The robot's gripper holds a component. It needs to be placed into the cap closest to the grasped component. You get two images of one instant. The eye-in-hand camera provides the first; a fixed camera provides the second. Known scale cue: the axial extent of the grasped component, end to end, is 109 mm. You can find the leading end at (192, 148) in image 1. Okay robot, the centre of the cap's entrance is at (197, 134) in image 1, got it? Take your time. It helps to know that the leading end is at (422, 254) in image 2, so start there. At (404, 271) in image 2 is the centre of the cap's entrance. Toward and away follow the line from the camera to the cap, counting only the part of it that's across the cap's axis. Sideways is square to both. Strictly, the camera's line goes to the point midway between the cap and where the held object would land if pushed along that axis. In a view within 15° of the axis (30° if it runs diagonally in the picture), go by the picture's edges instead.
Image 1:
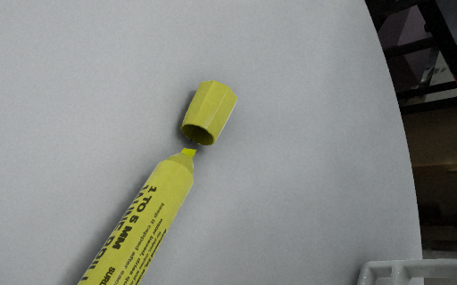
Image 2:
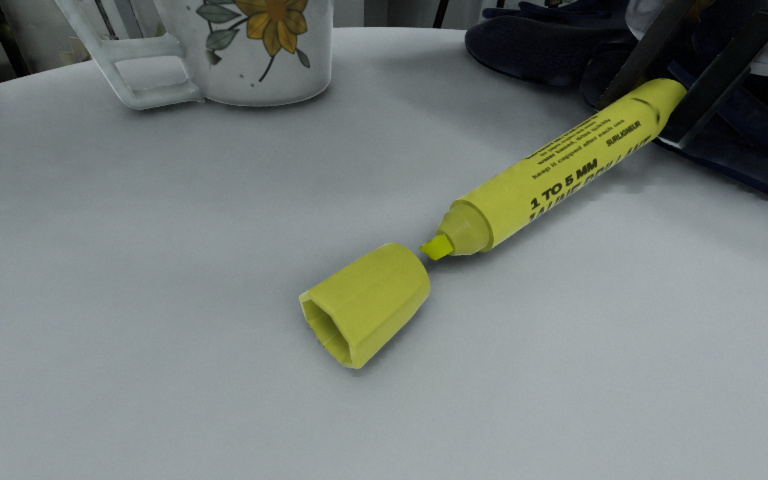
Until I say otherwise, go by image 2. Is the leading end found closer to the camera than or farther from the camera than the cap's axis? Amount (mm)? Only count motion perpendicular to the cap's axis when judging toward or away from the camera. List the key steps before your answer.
Image 2: leading end at (422, 254), cap at (404, 271)
Image 1: leading end at (192, 148), cap at (197, 134)
Let g be the gap along the axis, d the offset away from image 2's camera, and s the offset downward in image 2
s ≈ -0.5 mm
In image 2 it looks 6.3 mm out along the axis: 0.84 g - 0.54 d = 6.3
In image 1 it looks 6.2 mm out along the axis: 0.89 g + 0.46 d - 0.03 s = 6.2
Solving: g = 7.2 mm, d = -0.5 mm
Answer: 0.5 mm closer
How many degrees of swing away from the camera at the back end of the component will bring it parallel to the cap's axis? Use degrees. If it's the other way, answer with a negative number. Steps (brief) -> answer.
Leading end at (422, 254)
50 mm back along its center line: (551, 171)
If it were straight, that would be at (517, 182)
The difference has a component of 35.9 px closer to the camera
At about 3.0 px/mm, that's 35.9 / 3.0 = 12.0 mm
Its back end leans asin(12.0 / 50) = 14° that way, so its leading end points farther from the camera
Answer: 14
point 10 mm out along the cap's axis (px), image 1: (188, 153)
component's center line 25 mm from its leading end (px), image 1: (166, 192)
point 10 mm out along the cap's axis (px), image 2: (430, 251)
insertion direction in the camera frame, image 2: [-0.70, 0.46, -0.55]
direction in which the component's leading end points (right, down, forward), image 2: [-0.81, 0.48, -0.32]
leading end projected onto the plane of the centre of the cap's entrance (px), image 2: (403, 269)
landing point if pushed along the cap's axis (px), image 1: (199, 134)
